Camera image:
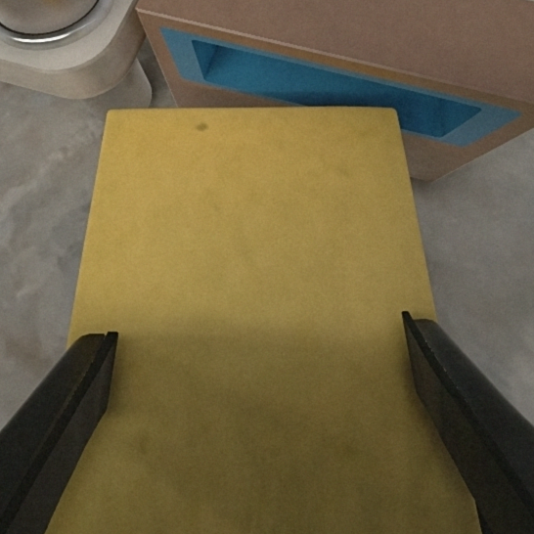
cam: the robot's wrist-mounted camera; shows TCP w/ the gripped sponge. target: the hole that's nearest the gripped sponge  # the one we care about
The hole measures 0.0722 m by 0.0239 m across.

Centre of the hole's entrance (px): (325, 92)
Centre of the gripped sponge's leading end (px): (253, 120)
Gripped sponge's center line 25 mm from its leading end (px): (255, 224)
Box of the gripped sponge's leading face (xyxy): [107, 103, 396, 136]
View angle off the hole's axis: 65°
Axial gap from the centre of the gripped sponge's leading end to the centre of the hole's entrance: 12 mm
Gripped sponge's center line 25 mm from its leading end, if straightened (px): (225, 221)
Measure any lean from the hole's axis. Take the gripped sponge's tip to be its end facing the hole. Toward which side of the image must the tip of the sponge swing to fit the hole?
Right
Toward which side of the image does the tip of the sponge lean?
Left
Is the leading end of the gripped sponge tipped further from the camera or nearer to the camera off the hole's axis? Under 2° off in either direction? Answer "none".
none
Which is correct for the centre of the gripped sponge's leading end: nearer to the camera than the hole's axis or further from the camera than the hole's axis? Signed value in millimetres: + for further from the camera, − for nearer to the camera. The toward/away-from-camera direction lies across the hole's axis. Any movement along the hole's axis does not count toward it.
2
